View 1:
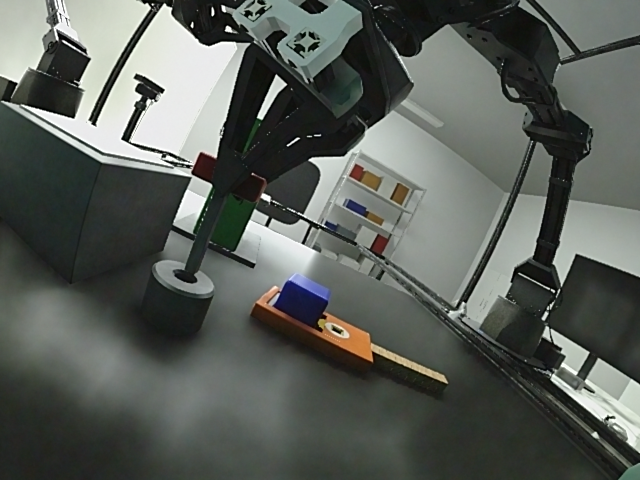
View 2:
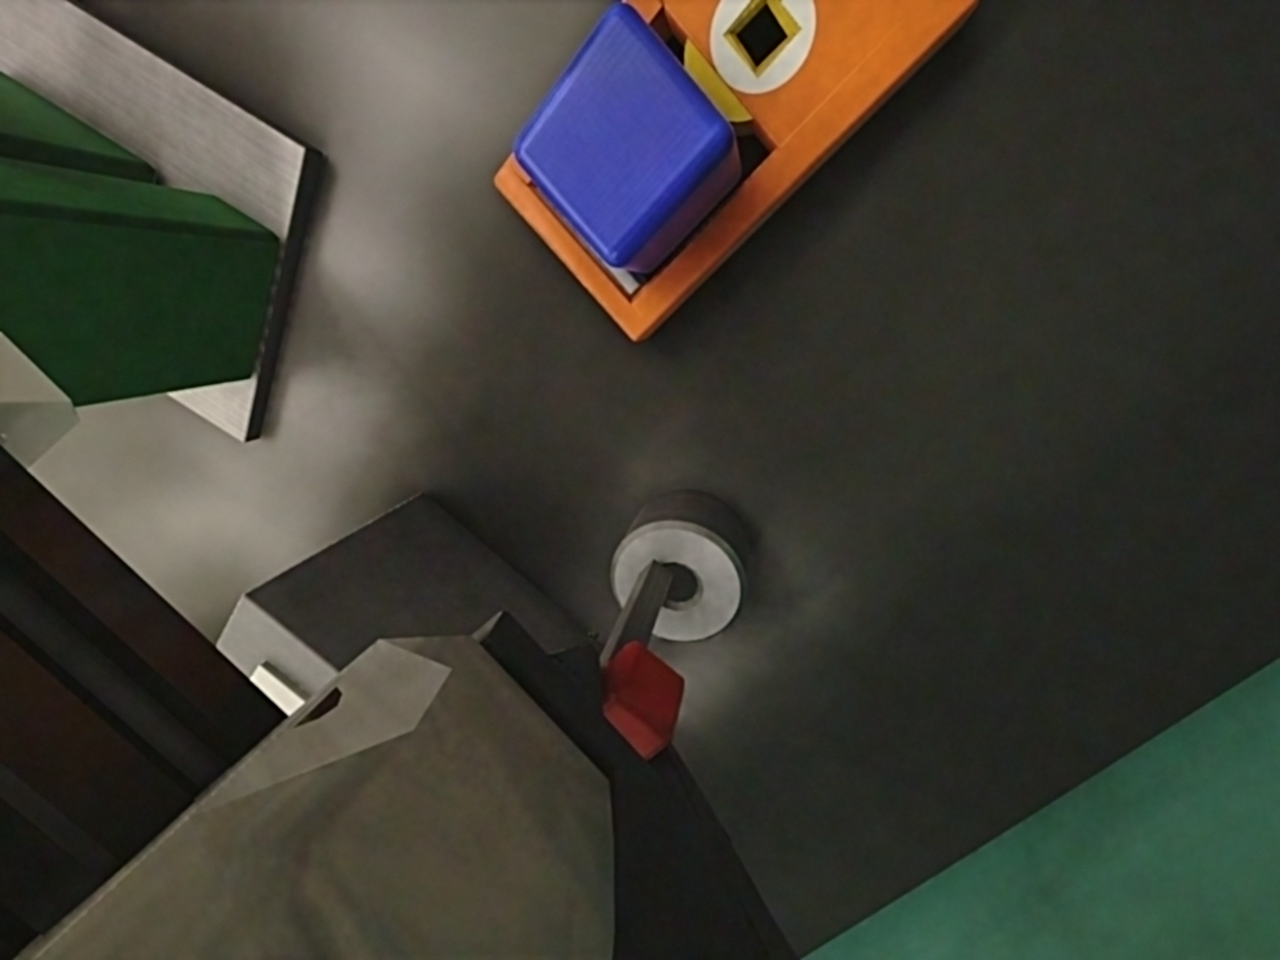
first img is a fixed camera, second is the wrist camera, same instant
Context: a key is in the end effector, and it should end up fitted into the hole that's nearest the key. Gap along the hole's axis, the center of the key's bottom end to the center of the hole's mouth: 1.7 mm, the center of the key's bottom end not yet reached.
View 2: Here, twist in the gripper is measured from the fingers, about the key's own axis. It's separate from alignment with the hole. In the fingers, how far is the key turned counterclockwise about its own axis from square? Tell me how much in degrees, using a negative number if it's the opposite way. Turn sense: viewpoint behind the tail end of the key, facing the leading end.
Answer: 12
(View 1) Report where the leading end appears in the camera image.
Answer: (191, 271)
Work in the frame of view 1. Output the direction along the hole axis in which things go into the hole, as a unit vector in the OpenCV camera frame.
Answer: [-0.45, 0.88, 0.11]
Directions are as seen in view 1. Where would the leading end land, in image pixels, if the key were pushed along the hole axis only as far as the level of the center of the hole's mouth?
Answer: (190, 273)
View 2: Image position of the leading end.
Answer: (656, 573)
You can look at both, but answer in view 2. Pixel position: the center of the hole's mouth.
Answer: (675, 586)
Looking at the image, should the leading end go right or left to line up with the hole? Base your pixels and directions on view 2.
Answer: right
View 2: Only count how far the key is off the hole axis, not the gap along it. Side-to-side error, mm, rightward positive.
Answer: -7.1 mm
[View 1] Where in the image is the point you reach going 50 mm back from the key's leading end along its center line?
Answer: (218, 200)
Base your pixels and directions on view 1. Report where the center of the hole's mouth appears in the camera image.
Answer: (184, 276)
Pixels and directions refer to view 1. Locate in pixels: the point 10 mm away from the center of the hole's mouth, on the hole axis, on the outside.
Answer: (190, 262)
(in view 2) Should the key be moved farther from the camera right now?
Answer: Yes
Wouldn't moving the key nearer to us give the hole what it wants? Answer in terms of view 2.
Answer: No
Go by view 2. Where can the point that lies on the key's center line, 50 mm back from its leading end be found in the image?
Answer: (609, 687)
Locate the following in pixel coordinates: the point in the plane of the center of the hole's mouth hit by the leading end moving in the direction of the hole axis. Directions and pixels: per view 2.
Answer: (657, 570)
